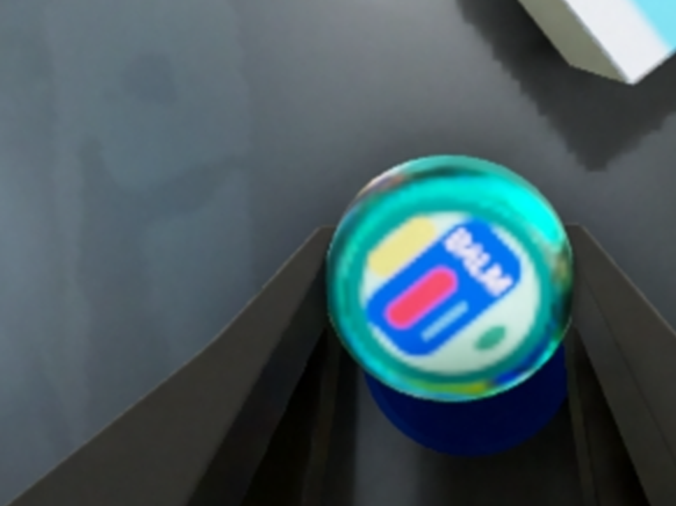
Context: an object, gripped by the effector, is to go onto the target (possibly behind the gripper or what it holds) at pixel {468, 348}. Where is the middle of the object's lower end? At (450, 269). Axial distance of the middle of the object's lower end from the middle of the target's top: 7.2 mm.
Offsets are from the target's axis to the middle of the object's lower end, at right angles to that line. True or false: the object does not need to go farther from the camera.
False
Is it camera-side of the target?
Yes.
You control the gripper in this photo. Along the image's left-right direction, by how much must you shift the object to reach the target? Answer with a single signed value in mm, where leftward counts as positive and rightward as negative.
-2.6 mm
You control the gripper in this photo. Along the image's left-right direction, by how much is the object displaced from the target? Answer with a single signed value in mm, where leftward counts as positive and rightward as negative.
+2.6 mm
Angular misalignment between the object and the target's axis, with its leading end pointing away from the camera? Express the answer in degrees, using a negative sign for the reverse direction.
-11
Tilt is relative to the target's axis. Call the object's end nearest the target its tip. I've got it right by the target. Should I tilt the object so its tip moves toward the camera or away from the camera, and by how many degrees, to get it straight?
Tip away from the camera, 11°
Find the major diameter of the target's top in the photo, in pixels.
219
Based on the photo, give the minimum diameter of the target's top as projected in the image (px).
214
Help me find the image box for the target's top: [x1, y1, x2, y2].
[360, 240, 576, 456]
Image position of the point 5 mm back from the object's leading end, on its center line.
(449, 288)
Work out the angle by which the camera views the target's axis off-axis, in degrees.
25
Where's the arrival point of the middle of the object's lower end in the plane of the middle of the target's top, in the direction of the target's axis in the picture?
(450, 254)
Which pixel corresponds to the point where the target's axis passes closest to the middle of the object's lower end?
(469, 371)
